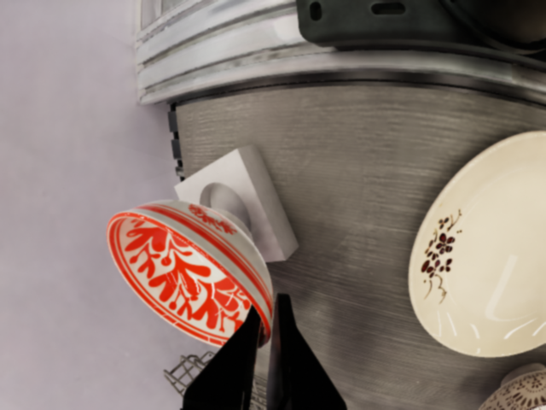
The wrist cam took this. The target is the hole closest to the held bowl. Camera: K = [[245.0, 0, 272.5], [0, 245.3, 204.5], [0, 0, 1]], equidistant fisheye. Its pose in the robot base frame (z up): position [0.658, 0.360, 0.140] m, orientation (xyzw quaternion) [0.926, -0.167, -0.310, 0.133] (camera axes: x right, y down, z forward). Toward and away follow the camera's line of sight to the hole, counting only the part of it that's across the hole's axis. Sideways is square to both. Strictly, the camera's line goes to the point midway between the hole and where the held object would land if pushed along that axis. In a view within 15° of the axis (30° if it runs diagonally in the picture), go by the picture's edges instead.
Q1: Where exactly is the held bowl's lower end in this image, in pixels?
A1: x=224, y=235
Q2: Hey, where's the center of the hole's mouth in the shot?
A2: x=223, y=215
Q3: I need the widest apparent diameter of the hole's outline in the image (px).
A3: 70 px
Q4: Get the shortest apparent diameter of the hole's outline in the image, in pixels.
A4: 44 px
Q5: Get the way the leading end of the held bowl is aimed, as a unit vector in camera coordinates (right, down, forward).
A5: [0.34, -0.51, 0.79]
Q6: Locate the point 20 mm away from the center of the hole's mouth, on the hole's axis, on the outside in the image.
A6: x=204, y=226
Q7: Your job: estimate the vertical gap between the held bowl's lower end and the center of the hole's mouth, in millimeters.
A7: 11.3 mm
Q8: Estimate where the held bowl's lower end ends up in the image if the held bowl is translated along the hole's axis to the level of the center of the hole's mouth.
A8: x=234, y=229
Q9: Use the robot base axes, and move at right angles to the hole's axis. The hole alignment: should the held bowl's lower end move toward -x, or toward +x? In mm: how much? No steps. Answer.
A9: -x, 5.1 mm
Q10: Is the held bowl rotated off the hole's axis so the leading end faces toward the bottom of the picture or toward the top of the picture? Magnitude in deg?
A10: up, 14°
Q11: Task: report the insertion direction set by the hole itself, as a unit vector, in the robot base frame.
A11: [0.00, 0.00, -1.00]
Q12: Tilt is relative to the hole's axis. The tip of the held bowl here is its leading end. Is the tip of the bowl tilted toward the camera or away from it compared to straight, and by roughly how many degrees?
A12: Away from the camera, 4°
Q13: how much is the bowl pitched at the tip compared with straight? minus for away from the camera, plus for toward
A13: -4°
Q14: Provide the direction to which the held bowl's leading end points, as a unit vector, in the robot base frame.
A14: [-0.11, 0.22, -0.97]
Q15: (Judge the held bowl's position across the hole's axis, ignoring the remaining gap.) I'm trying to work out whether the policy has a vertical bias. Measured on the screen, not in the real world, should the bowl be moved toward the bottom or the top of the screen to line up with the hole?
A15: Top
